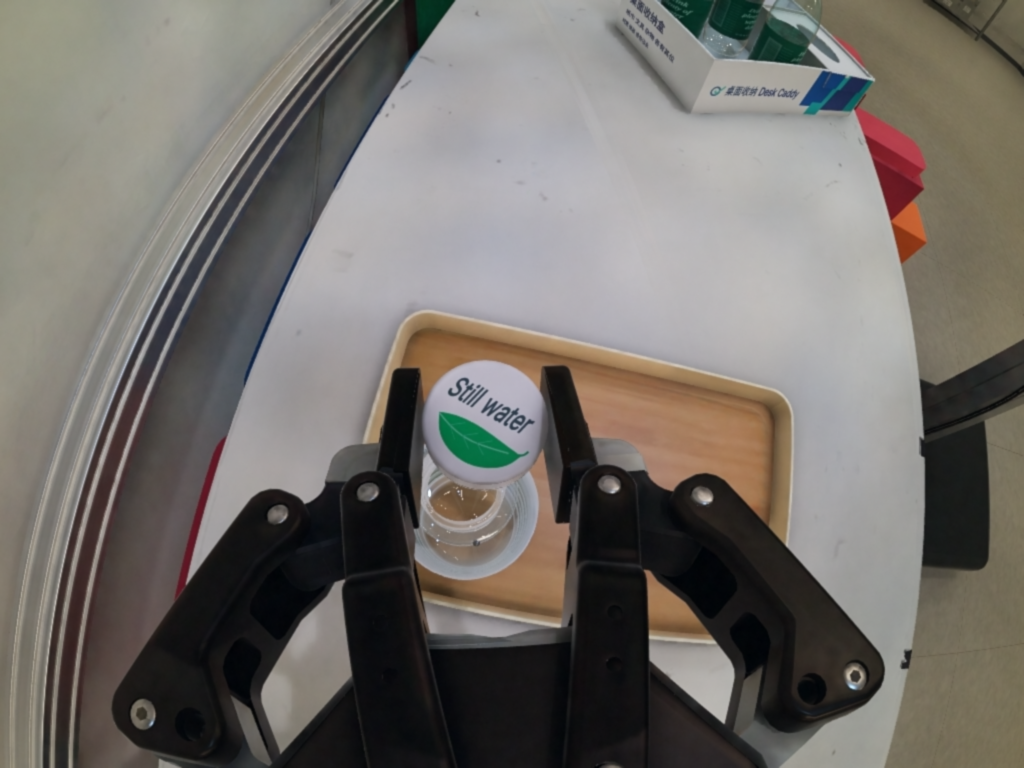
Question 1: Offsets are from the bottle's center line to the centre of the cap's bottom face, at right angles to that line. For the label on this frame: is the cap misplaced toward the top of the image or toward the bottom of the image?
Top
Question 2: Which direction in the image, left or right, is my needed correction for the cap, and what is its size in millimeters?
Left, 6 mm
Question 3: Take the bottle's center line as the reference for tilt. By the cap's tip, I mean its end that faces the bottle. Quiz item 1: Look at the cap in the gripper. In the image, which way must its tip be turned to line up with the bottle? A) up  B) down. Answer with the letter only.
B
